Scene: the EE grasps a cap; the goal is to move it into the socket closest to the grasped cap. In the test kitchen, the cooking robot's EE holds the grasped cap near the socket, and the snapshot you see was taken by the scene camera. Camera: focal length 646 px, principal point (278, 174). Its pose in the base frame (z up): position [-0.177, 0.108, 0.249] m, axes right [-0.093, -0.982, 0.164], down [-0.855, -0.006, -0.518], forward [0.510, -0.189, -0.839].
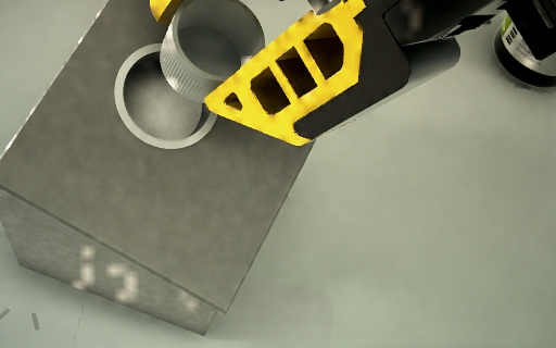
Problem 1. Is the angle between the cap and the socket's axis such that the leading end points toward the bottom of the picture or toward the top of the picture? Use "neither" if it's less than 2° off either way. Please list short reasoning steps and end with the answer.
Leading end at (202, 63)
10 mm back along its center line: (210, 50)
If it were straight, that would be at (212, 54)
The difference has a component of 4.5 px toward the top of the picture
At about 3.29 px/mm, that's 4.5 / 3.29 = 1.4 mm
Its back end leans asin(1.4 / 10) = 8° that way, so its leading end points toward the bottom of the picture
Final answer: Down
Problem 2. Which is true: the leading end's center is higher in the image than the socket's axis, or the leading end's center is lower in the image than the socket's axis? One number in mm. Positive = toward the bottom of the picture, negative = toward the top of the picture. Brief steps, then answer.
Leading end at (202, 63), socket at (168, 95)
Gap along the axis ≈ 14.2 mm
Pushed straight in, it lands at (189, 74)
Its miss has a component of 23.2 px toward the top of the picture
Scale that way ≈ 3.0 px/mm
Offset = 23.2 / 3.0 = 7.7 mm
Final answer: -7.7
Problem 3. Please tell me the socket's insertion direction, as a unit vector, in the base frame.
[0.41, 0.23, -0.88]
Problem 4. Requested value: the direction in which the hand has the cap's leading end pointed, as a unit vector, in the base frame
[0.29, 0.17, -0.94]
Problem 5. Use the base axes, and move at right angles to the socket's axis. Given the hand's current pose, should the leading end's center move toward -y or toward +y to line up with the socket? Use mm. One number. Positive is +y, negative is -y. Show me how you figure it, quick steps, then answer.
Move to the right ≈ -6.9 mm, along [0.08, -0.97, -0.21]
Move toward the bottom of the picture ≈ 7.7 mm, along [-0.91, 0.02, -0.42]
y: -6.9 × -0.97 + 7.7 × 0.02 = 6.8 mm
Final answer: 6.8
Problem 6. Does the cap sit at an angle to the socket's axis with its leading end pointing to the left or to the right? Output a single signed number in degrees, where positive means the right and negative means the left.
3
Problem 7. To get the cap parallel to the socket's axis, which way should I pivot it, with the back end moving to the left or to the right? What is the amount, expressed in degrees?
Right, 3°
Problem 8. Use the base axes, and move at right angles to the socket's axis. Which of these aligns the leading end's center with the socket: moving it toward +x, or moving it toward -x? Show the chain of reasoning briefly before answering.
Move to the right ≈ -6.9 mm, along [0.08, -0.97, -0.21]
Move toward the bottom of the picture ≈ 7.7 mm, along [-0.91, 0.02, -0.42]
x: -6.9 × 0.08 + 7.7 × -0.91 = -7.6 mm
Final answer: -x
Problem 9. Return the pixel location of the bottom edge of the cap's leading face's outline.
(203, 104)
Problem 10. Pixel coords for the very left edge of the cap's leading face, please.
(159, 59)
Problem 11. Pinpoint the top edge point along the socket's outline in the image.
(169, 51)
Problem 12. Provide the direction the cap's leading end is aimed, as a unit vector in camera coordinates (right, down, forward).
[-0.35, 0.24, 0.91]
